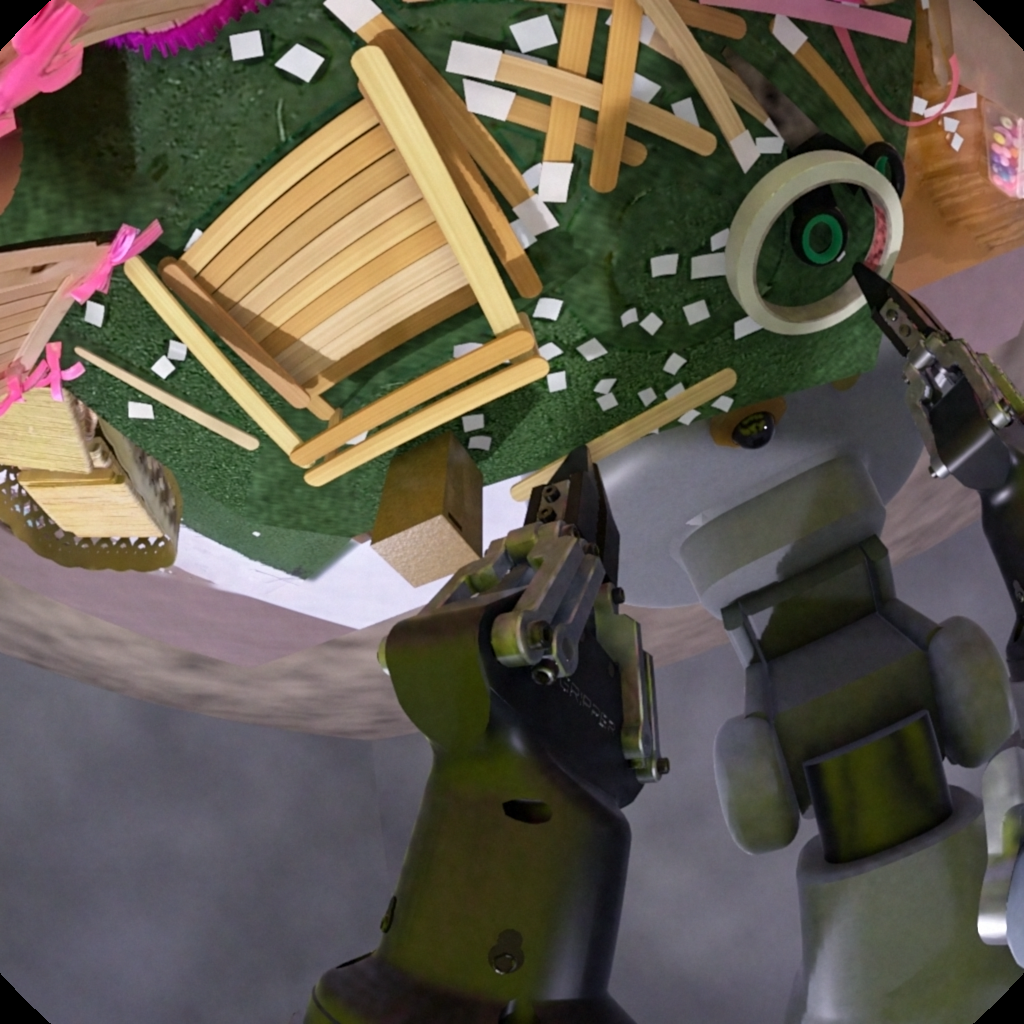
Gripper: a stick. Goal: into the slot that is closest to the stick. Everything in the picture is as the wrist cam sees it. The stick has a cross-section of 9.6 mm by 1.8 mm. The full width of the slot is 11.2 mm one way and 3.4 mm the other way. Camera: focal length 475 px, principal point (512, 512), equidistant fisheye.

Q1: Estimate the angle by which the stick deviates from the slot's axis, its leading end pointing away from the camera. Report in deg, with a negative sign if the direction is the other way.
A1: -9
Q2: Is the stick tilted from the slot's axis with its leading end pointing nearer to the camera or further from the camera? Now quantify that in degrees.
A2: Nearer, 9 deg
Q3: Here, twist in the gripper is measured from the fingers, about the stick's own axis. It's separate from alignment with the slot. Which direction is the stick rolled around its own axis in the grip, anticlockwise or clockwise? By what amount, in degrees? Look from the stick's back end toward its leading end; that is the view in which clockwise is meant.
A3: Anticlockwise, 9 deg
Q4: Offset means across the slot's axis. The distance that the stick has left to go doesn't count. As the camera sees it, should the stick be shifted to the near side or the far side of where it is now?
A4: the near side
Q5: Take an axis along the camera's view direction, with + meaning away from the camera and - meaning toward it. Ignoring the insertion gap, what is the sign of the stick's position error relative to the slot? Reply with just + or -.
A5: +
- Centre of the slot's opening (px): (455, 522)
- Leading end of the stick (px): (511, 497)
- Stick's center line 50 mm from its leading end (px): (617, 438)
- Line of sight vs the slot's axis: 67 deg
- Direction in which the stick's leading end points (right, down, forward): [-0.87, 0.48, 0.13]
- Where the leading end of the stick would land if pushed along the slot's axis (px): (456, 520)
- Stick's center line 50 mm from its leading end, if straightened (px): (624, 450)
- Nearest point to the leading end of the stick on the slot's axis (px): (510, 498)
